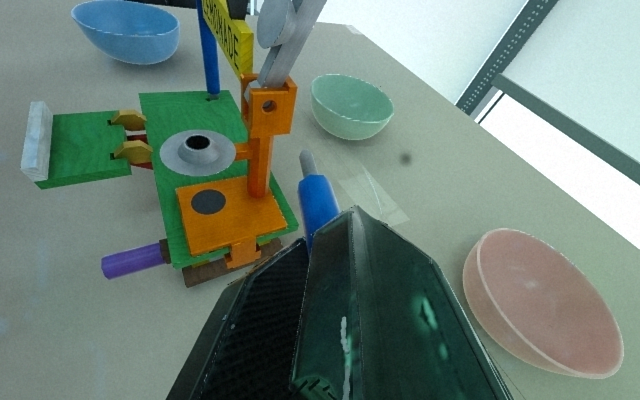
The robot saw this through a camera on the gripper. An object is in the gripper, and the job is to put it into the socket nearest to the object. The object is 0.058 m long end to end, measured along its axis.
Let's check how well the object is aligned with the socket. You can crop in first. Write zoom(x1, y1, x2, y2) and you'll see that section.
zoom(250, 50, 420, 220)
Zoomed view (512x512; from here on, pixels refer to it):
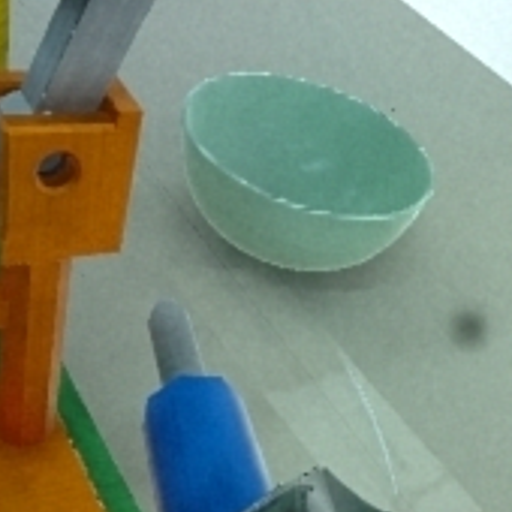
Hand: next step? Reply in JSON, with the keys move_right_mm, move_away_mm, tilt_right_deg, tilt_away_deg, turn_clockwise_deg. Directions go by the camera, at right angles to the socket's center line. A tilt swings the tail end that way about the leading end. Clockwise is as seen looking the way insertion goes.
{"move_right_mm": -3.2, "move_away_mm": -2.4, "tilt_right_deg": 10, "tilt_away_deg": 19, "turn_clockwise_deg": 0}
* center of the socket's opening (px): (57, 172)
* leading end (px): (165, 307)
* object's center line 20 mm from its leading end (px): (186, 391)
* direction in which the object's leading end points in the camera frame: [-0.18, -0.67, 0.72]
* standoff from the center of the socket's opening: 33.7 mm
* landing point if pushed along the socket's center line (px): (80, 172)
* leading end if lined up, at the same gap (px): (140, 310)
